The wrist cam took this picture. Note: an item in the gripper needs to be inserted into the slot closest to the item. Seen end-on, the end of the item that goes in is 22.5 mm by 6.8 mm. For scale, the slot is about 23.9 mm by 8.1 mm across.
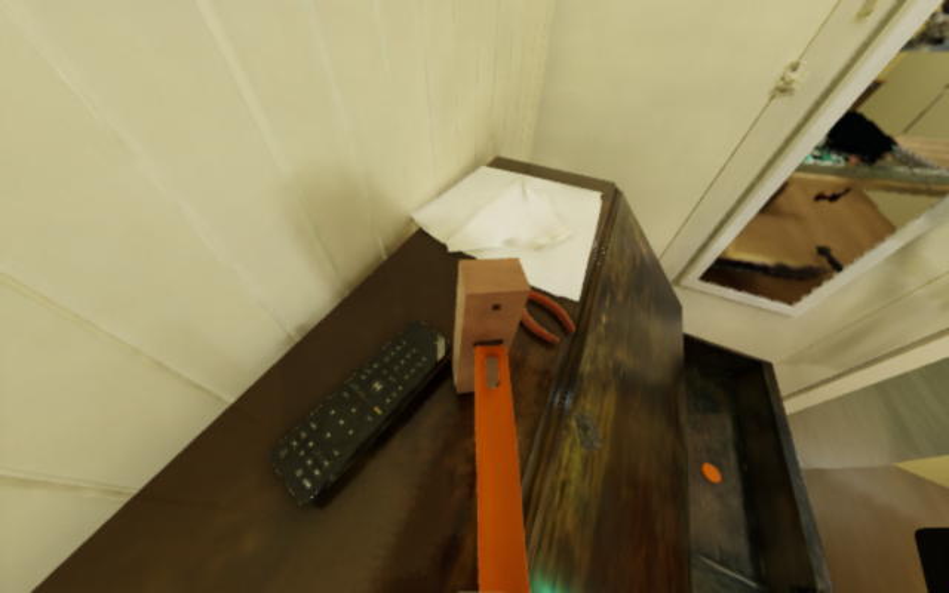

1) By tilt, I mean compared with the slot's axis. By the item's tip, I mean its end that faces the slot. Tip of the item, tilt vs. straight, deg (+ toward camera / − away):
-7°
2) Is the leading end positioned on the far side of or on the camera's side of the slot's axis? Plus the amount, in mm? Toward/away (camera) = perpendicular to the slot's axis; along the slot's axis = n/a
Camera's side, 9 mm
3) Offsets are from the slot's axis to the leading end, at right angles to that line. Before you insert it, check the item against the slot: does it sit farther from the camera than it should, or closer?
Closer
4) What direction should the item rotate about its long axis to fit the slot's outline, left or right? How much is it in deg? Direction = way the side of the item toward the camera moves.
Right, 6 deg
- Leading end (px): (490, 347)
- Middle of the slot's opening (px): (488, 343)
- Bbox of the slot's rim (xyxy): [472, 339, 503, 347]
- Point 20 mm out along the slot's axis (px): (493, 368)
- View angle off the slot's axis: 60 deg
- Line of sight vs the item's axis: 54 deg
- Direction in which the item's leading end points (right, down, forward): [-0.01, -0.69, 0.73]
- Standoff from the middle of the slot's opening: 9 mm
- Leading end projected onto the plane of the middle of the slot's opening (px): (487, 336)
